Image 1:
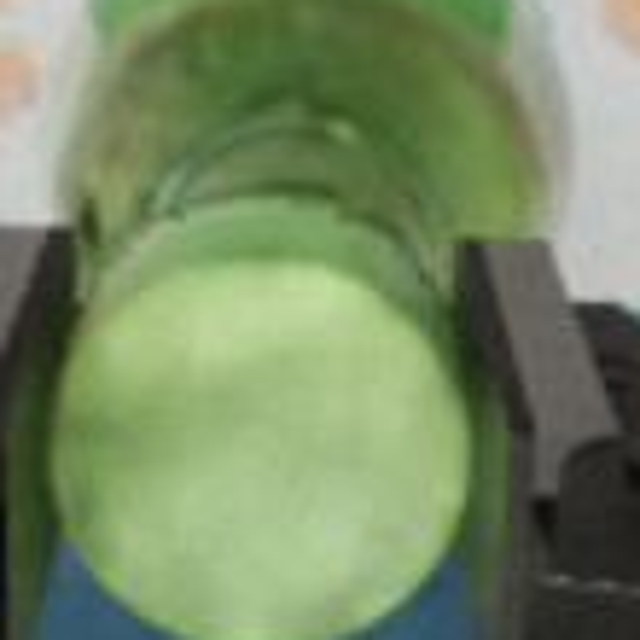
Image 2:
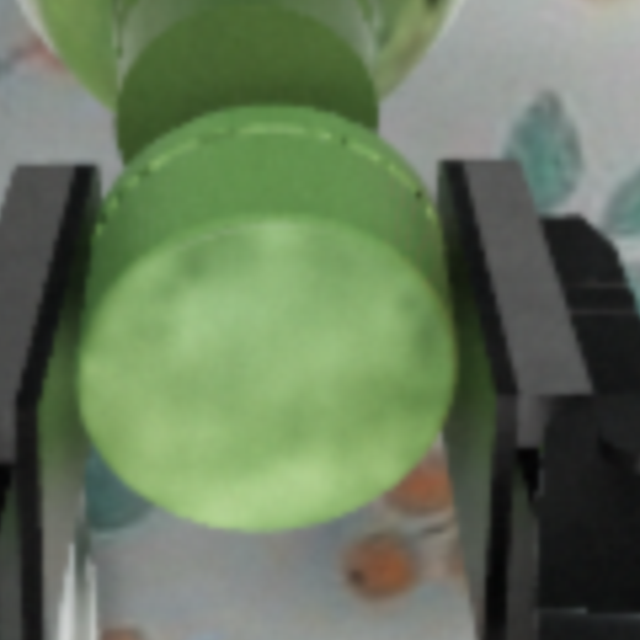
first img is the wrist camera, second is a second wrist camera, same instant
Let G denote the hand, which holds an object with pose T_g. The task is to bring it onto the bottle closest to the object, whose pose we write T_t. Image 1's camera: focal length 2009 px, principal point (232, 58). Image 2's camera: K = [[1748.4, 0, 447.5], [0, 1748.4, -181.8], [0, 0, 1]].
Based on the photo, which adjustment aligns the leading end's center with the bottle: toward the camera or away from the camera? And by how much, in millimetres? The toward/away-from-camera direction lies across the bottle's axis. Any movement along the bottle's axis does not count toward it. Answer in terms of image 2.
2 mm toward

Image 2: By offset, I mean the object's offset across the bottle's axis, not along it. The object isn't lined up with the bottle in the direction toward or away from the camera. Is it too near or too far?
Too far

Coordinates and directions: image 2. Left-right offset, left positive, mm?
-2 mm

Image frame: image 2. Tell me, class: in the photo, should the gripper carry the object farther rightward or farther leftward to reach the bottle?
It should carry it farther leftward.

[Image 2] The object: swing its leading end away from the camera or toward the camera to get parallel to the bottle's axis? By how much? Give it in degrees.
0°

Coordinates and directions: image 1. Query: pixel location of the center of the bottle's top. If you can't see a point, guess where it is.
(290, 321)

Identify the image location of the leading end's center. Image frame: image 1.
(264, 375)

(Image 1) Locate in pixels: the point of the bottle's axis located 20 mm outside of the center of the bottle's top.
(284, 406)

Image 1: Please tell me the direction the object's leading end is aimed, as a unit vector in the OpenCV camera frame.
[0.04, -0.20, 0.98]

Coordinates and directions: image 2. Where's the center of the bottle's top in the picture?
(247, 122)

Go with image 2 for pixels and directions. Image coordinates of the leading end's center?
(268, 259)

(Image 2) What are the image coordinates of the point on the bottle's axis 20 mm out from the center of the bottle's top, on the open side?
(249, 240)

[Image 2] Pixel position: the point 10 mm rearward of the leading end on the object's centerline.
(268, 330)

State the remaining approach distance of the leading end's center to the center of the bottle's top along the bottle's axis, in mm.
19 mm

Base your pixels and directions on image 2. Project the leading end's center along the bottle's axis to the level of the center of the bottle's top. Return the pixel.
(264, 143)

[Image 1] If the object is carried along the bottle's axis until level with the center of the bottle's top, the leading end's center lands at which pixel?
(272, 295)

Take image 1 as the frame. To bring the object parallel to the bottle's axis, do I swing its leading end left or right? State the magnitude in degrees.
1° right
